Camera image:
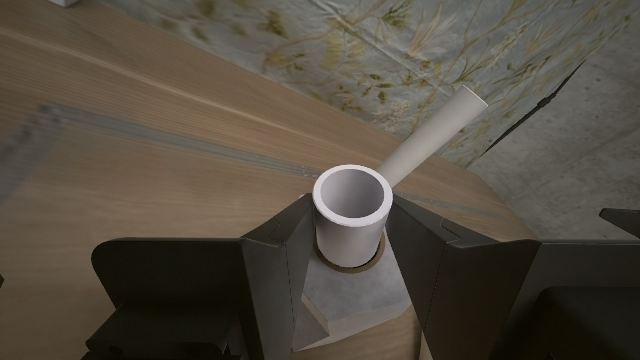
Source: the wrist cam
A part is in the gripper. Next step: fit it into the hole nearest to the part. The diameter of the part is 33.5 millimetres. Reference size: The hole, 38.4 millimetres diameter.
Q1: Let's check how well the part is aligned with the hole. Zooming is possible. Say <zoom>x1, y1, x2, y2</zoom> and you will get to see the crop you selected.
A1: <zoom>250, 190, 410, 350</zoom>
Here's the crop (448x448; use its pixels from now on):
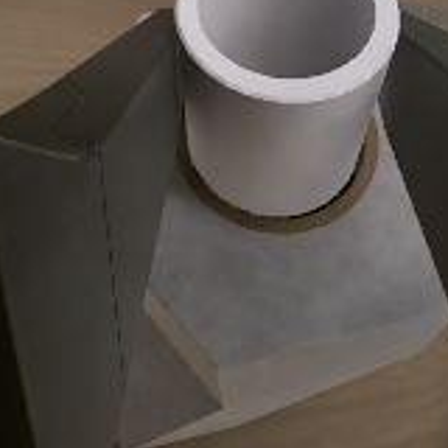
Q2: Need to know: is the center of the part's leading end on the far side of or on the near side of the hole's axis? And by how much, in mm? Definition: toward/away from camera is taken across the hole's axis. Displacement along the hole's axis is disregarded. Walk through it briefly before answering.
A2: Leading end at [271, 133], hole at [274, 130]
Gap along the axis ≈ 9.5 mm
Pushed straight in, it lands at [270, 154]
Its miss has a component of 24.6 px to the near side
Scale that way ≈ 4.31 px/mm
Offset = 24.6 / 4.31 = 5.7 mm
=> Near side, 5.7 mm
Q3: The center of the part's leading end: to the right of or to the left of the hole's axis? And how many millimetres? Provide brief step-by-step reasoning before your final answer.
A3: Leading end at [271, 133], hole at [274, 130]
Gap along the axis ≈ 9.5 mm
Pushed straight in, it lands at [270, 154]
Its miss has a component of 2.5 px left
Scale that way ≈ 4.72 px/mm
Offset = 2.5 / 4.72 = 0.5 mm
=> Left, 0.5 mm
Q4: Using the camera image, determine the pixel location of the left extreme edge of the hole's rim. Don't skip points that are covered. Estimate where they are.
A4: [187, 121]
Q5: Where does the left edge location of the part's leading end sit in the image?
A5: [188, 123]
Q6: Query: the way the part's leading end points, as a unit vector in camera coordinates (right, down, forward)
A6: [0.04, 0.67, 0.74]
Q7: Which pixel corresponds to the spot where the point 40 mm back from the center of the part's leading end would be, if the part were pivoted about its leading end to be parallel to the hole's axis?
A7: [279, 6]
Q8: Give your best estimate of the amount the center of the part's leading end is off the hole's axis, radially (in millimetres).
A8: 5.7 mm
